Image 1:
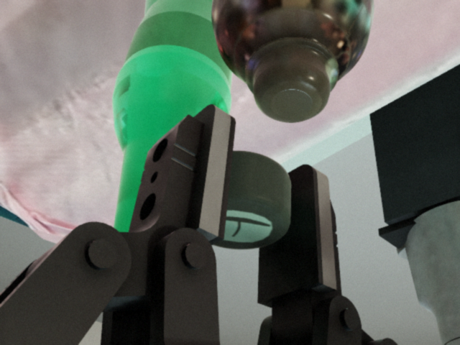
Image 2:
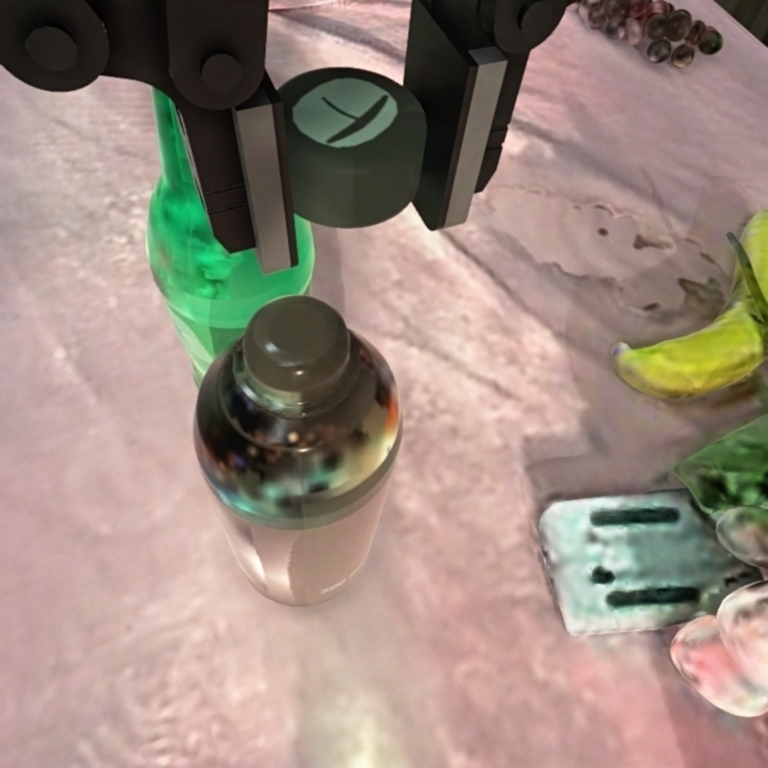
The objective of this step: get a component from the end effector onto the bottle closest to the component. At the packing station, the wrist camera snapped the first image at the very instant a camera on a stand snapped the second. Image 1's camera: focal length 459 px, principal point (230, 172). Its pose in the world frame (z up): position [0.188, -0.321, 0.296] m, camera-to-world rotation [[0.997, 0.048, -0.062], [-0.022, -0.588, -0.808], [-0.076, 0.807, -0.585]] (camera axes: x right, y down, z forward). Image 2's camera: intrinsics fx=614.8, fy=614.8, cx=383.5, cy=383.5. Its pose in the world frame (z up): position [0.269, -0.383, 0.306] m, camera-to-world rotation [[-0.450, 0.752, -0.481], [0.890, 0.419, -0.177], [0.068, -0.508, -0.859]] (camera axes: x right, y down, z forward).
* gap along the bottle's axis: 35 mm
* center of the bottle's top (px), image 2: (295, 327)
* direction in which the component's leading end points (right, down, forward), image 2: [-0.07, 0.50, 0.86]
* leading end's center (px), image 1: (240, 180)
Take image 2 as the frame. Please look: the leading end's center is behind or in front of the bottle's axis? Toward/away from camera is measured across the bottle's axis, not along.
behind
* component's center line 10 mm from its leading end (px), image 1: (238, 210)
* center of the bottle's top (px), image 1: (291, 104)
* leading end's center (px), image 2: (344, 179)
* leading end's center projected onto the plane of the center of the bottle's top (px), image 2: (342, 291)
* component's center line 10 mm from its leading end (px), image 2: (344, 136)
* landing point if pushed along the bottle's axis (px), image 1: (246, 93)
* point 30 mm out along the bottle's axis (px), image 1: (291, 177)
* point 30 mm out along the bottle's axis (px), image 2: (287, 236)
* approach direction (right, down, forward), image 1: [0.08, -0.81, 0.59]
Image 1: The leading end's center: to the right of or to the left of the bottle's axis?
left
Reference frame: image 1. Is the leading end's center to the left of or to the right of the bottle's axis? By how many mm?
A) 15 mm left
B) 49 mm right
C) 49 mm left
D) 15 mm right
A
